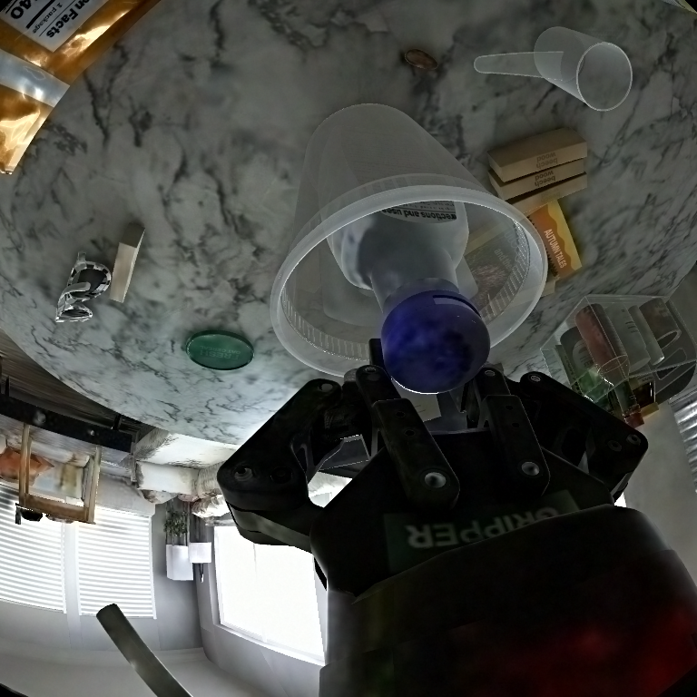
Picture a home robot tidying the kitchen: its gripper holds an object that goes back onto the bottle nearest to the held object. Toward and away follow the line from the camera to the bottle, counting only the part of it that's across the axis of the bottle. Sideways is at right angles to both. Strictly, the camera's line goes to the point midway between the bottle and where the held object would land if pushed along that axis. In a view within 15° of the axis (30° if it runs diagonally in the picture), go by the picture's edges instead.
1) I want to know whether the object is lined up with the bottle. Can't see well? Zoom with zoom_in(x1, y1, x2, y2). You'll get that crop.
zoom_in(370, 270, 520, 420)
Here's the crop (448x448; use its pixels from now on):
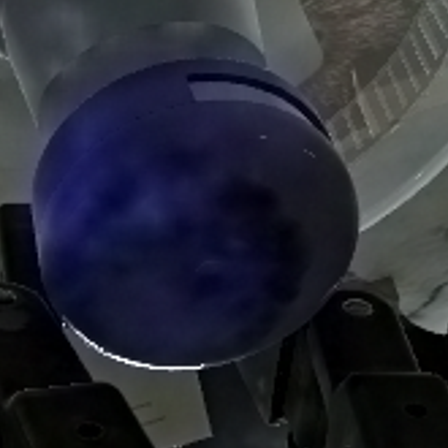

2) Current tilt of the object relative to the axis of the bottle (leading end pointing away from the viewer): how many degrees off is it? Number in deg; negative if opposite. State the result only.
+19

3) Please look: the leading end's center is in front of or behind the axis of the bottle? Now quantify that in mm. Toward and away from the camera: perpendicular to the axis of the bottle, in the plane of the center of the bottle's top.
9.0 mm behind

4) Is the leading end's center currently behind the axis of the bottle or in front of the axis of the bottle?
behind

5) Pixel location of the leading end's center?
[184, 189]

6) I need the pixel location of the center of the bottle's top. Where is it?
[154, 104]

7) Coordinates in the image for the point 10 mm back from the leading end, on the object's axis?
[200, 240]

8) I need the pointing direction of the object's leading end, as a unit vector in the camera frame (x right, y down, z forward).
[-0.01, -0.65, 0.76]

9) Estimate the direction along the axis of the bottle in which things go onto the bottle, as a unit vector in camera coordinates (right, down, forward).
[-0.11, -0.85, 0.52]

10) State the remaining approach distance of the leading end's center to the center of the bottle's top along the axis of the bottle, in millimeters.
8.0 mm

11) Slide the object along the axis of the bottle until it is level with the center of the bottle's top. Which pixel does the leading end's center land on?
[169, 140]

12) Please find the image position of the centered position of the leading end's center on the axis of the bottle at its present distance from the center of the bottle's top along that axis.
[169, 155]
